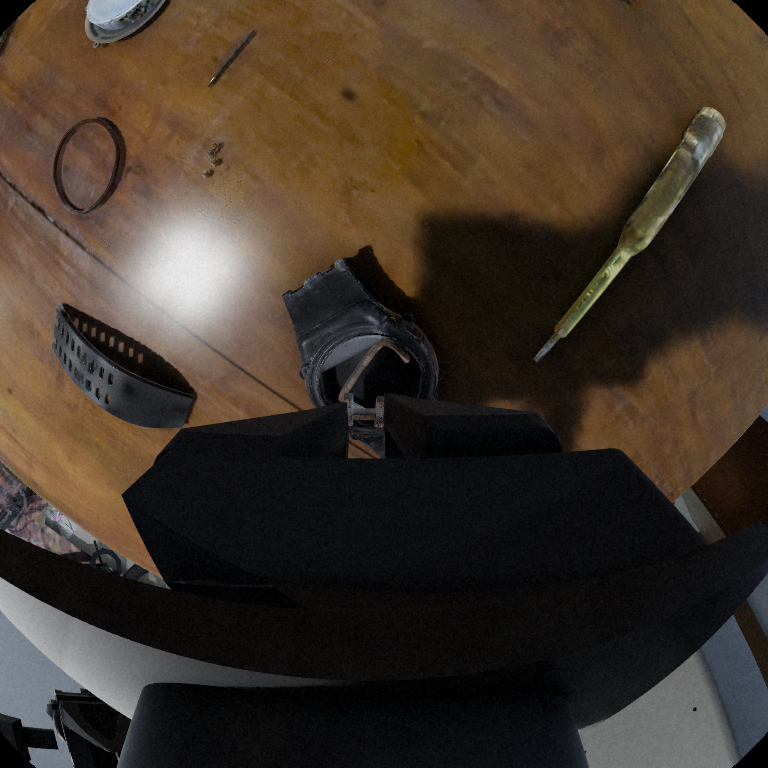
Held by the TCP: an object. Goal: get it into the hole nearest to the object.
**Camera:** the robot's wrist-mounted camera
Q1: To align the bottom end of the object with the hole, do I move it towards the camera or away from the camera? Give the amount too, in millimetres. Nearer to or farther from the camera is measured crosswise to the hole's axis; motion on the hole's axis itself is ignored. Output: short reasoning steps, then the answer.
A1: Leading end at (364, 408), hole at (371, 385)
Gap along the axis ≈ 3.7 mm
Pushed straight in, it lands at (364, 402)
Its miss has a component of 16.6 px away from the camera
Scale that way ≈ 2.44 px/mm
Offset = 16.6 / 2.44 = 6.8 mm
Final answer: towards, 6.8 mm
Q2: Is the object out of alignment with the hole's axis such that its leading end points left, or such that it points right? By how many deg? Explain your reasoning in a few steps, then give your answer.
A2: Leading end at (364, 408)
10 mm back along its center line: (363, 428)
If it were straight, that would be at (363, 425)
The difference has a component of 0.1 px right
At about 3.09 px/mm, that's 0.1 / 3.09 = 0.0 mm
Its tail end leans asin(0.0 / 10) = 0° that way
Final answer: 0°
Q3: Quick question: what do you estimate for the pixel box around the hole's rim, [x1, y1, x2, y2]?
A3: [319, 337, 422, 427]
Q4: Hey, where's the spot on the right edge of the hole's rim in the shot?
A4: (422, 387)
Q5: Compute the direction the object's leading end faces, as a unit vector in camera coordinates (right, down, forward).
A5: [-0.03, -0.60, 0.80]
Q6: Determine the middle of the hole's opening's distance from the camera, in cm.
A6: 12.3 cm
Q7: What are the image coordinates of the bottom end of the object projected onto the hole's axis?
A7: (371, 391)
